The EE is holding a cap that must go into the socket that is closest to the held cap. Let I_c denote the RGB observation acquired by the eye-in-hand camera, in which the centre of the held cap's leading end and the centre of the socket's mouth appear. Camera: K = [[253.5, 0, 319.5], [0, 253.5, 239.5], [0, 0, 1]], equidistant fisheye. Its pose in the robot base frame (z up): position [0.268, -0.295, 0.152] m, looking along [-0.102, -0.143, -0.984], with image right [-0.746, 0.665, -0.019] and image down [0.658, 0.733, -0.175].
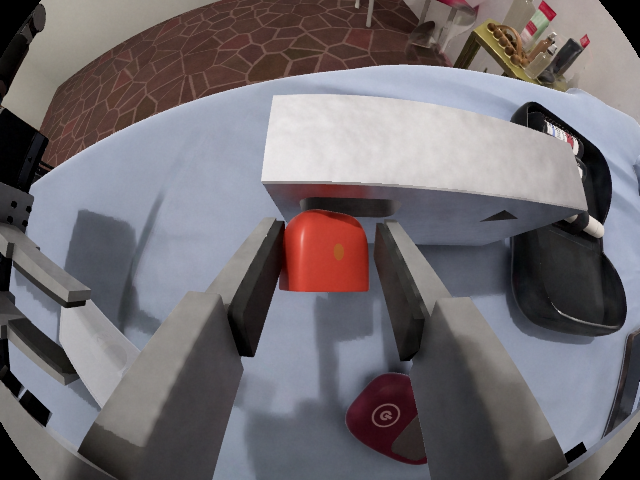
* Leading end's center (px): [326, 214]
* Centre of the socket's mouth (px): [349, 208]
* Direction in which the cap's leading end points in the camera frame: [0.02, -0.98, 0.17]
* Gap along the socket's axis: 2.3 mm
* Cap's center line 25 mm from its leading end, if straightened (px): [324, 289]
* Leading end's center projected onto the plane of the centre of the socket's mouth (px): [326, 207]
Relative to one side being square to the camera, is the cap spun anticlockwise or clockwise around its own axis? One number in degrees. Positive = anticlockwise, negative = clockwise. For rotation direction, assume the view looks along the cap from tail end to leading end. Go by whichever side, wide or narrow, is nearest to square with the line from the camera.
-29.7
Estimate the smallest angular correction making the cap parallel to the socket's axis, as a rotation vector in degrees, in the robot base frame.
[0, 0, 0]
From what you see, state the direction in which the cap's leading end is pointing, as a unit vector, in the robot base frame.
[-0.68, -0.73, 0.00]
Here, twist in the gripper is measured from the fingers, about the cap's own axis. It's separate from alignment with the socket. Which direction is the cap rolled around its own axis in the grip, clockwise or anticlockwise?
Clockwise
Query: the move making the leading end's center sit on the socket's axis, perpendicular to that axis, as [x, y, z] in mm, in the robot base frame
[-5.8, 5.5, -0.1]
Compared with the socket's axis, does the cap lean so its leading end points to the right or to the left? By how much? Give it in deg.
Left, 0.5 degrees
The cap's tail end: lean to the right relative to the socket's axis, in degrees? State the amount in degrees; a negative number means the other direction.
+0.5
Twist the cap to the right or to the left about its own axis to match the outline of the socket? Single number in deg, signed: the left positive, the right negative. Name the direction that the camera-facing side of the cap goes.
+30.0
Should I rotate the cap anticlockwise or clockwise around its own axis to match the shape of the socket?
Anticlockwise
